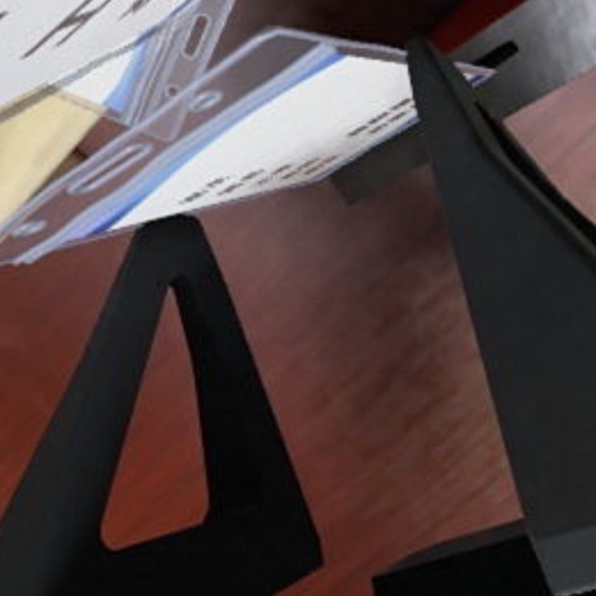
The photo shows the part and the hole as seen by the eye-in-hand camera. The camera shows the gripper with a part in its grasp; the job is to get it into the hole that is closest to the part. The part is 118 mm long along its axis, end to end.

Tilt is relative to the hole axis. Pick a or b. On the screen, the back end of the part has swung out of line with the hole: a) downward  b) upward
b
